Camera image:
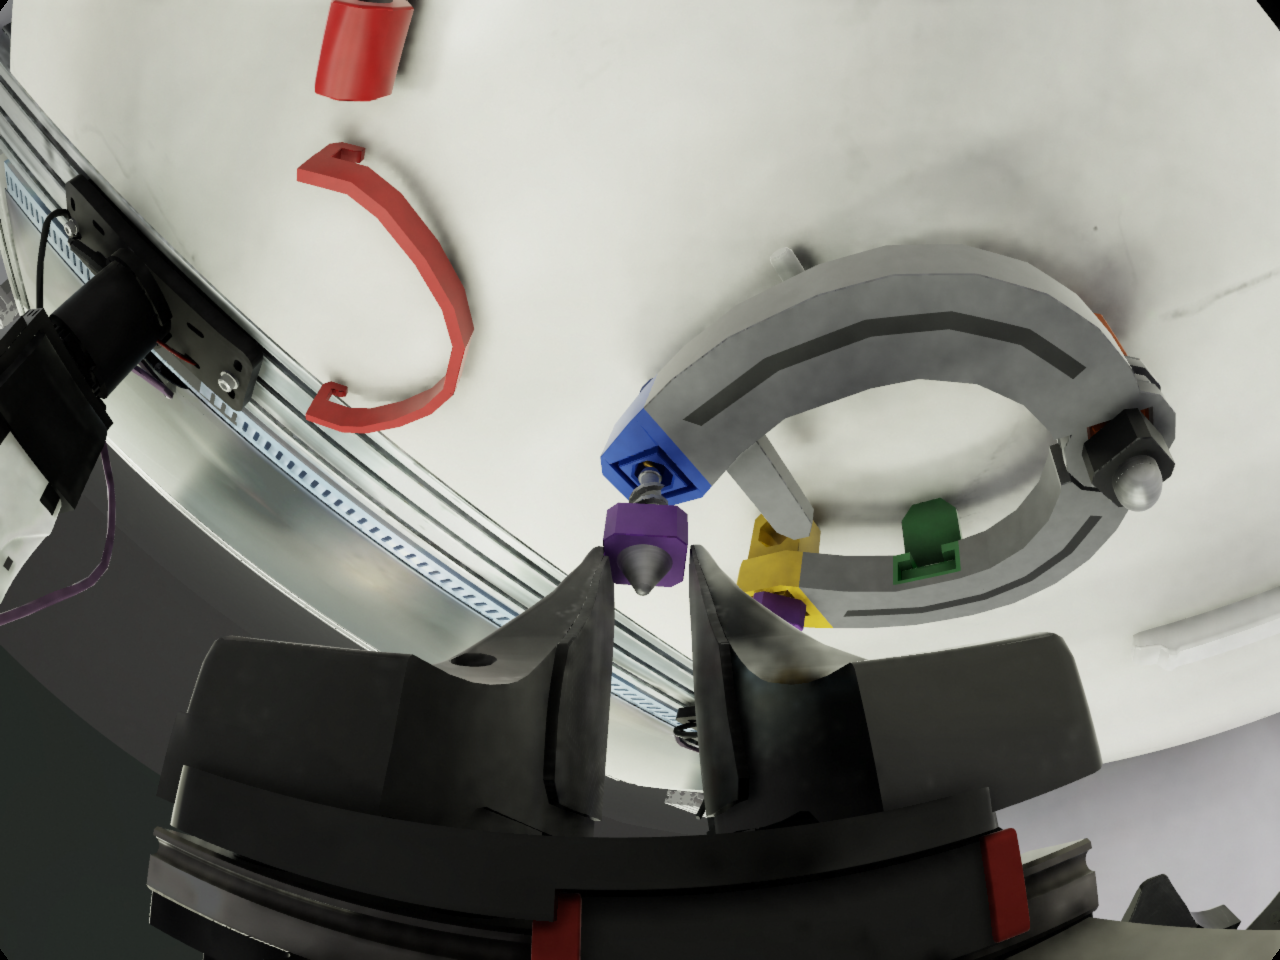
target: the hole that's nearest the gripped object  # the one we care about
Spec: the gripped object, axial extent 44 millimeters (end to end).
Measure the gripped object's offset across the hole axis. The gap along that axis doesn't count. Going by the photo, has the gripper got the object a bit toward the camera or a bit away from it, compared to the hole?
A bit toward the camera, 3.8 mm.

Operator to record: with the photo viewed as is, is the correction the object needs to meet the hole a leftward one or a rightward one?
Rightward

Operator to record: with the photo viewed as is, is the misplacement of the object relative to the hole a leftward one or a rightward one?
Leftward

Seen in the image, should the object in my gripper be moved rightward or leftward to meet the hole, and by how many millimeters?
Rightward, 1.1 mm

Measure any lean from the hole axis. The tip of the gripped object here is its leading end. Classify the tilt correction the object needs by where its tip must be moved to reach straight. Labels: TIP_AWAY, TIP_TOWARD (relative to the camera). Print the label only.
TIP_TOWARD

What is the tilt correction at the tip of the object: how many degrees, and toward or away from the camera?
9° toward the camera

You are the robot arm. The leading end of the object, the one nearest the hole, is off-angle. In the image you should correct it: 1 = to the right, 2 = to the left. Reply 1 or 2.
1
